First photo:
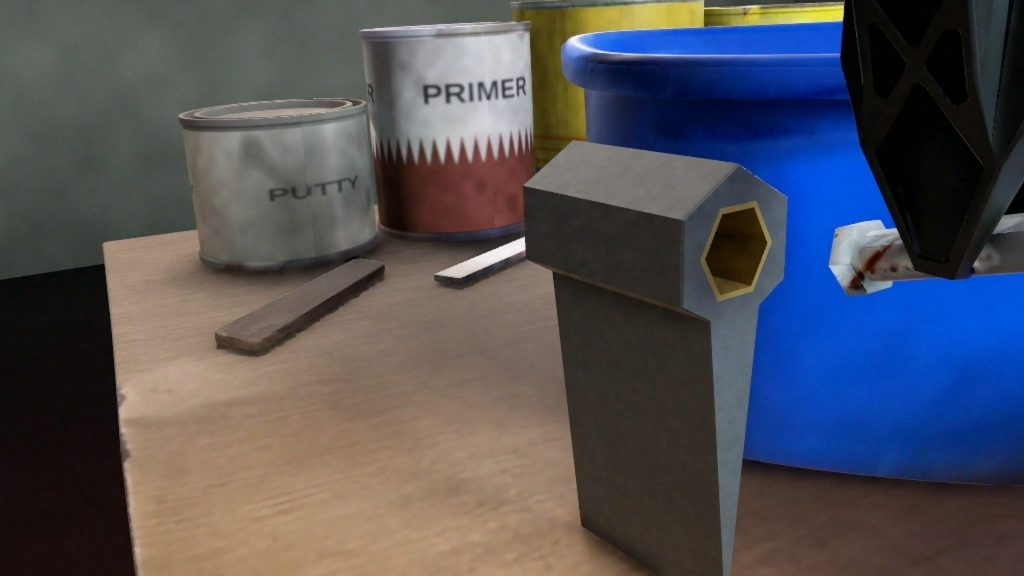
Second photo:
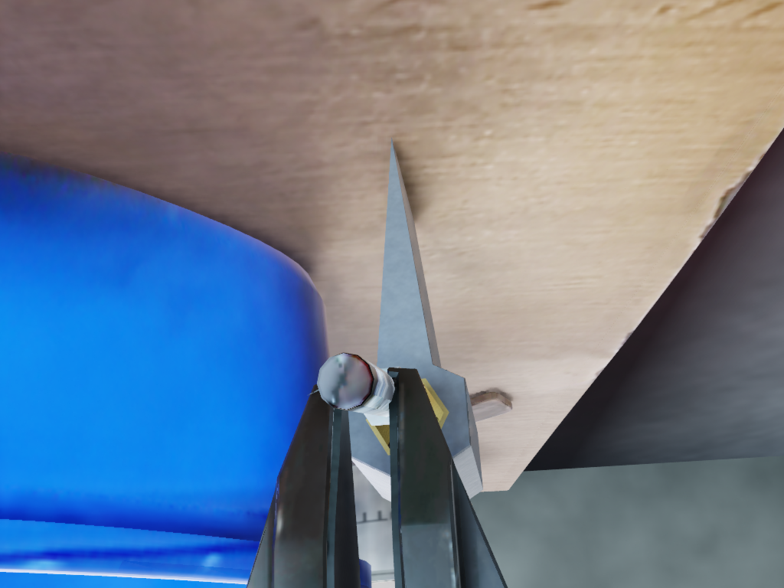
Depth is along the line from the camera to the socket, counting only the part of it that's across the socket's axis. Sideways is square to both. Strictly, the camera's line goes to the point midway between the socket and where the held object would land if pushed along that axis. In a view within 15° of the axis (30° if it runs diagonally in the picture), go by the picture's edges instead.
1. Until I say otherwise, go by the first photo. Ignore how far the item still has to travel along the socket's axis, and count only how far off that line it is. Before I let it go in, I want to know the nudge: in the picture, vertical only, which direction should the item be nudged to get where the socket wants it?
Down
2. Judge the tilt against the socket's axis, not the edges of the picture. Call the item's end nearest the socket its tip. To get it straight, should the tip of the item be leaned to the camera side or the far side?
Lean it 7° to the camera side.
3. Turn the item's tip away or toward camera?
toward
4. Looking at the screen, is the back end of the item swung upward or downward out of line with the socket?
upward
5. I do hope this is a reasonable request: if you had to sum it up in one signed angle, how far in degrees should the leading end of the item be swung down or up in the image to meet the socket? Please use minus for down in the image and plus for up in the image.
+15°
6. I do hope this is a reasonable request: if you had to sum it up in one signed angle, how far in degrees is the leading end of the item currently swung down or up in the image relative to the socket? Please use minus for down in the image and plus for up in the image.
-15°
